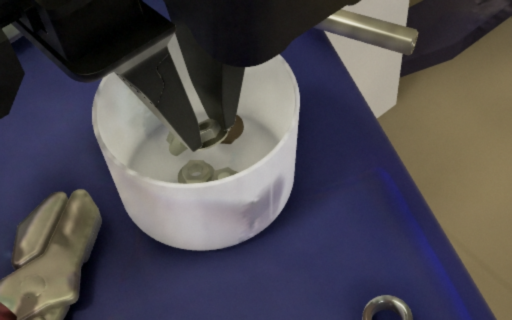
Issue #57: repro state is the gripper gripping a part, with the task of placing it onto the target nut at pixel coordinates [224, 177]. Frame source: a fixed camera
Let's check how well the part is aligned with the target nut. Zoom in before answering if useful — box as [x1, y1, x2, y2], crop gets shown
[140, 110, 240, 210]
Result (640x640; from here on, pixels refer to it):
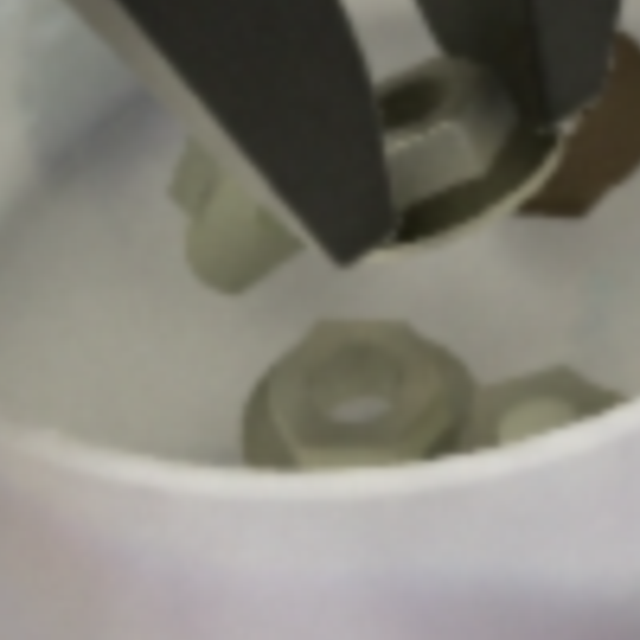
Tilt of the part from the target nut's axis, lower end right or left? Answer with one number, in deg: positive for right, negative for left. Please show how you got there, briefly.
Lower end at (446, 186)
10 mm back along its center line: (370, 30)
If it were straight, that would be at (428, 71)
The difference has a component of 52.6 px left
At about 19.17 px/mm, that's 52.6 / 19.17 = 2.7 mm
Its top leans asin(2.7 / 10) = 16° that way, so its lower end points right
Answer: 16
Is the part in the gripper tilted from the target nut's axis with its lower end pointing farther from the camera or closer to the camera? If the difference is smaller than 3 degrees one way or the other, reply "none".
closer
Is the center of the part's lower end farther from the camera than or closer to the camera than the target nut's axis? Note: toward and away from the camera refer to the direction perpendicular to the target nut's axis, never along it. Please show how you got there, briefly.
Lower end at (446, 186), target nut at (541, 435)
Gap along the axis ≈ 18.6 mm
Pushed straight on, it lands at (475, 383)
Its miss has a component of 60.5 px farther from the camera
Scale that way ≈ 14.75 px/mm
Offset = 60.5 / 14.75 = 4.1 mm
Answer: farther
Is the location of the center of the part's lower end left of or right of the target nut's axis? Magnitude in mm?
3.2 mm left
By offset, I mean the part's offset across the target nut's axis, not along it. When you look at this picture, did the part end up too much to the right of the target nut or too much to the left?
left
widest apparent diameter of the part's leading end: 262 px
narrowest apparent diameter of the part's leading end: 108 px
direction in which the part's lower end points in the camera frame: [0.37, 0.81, 0.45]
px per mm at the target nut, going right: 18.0
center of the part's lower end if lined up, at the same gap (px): (514, 238)
